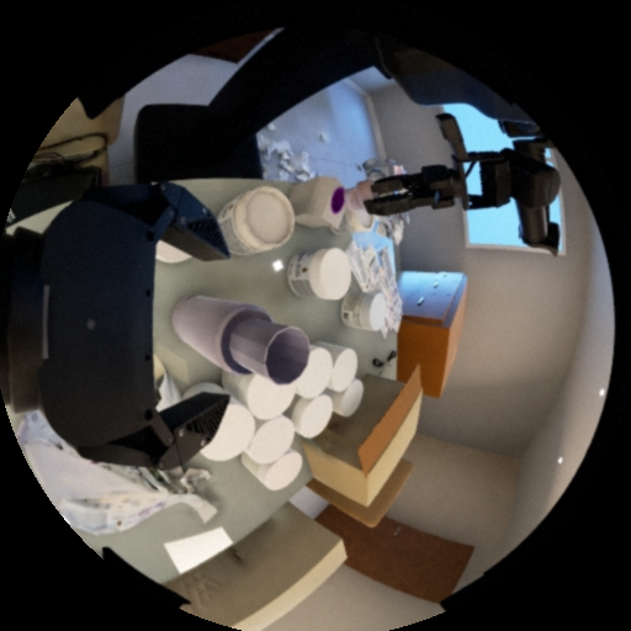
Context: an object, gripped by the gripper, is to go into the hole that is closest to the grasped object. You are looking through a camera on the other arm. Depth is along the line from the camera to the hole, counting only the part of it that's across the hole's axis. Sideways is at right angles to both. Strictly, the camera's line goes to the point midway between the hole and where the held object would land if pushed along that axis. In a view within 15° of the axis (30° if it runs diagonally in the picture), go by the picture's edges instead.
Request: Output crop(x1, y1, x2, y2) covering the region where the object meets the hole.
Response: crop(290, 160, 420, 290)
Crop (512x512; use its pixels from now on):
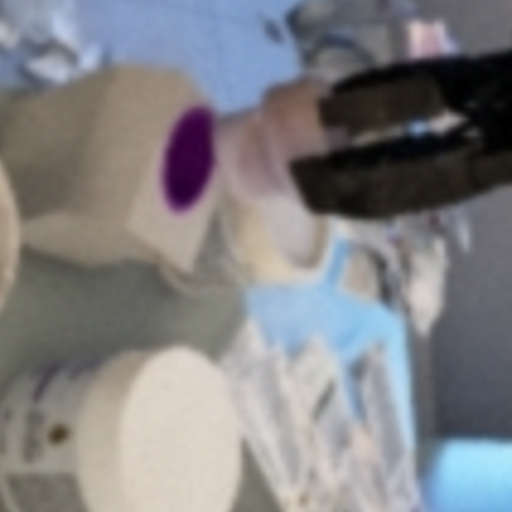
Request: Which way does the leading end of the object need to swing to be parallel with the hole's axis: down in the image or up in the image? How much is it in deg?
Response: Up, 28°
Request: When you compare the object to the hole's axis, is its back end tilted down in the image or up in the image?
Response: Up
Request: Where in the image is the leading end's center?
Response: (229,161)
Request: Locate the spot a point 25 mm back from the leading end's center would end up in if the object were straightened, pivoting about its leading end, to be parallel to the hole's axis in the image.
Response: (274,172)
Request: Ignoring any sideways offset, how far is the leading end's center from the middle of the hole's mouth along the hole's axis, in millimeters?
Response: Can't tell exactly at this size: probably 0 to 40 mm. A closer look would settle it.
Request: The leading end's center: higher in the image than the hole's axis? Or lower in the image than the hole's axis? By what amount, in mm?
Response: Hard to tell from this view: somewhere between 11.0 mm higher and 0.0 mm. A closer look or another angle would help.
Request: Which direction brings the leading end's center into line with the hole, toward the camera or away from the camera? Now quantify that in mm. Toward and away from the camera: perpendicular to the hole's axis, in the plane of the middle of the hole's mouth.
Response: Hard to tell from this view: somewhere between 20.0 mm toward and 2.0 mm away. A closer look or another angle would help.
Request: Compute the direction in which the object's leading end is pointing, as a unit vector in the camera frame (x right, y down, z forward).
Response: [-0.85, 0.04, 0.52]
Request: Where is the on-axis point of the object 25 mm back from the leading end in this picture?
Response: (276,149)
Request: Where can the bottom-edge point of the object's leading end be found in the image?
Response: (239,204)
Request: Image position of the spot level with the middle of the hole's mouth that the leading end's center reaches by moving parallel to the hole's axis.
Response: (195,153)
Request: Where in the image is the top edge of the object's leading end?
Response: (218,118)
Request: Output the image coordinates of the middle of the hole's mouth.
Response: (190,159)
